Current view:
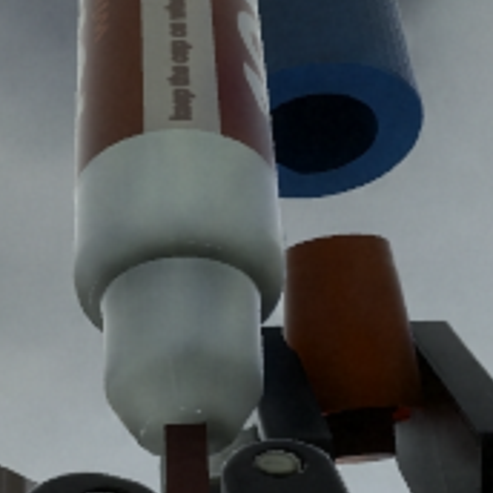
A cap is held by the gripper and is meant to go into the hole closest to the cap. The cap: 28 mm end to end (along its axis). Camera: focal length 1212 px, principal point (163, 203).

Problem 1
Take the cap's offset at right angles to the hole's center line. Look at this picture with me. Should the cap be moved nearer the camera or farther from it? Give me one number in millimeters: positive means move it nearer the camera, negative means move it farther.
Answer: -4.9 mm

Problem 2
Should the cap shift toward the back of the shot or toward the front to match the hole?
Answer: Toward the back

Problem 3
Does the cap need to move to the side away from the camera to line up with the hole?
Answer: Yes

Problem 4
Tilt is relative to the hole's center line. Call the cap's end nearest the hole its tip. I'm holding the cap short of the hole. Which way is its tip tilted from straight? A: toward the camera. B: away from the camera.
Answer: A

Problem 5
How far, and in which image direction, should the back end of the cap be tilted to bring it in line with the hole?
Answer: 2.7° to the right
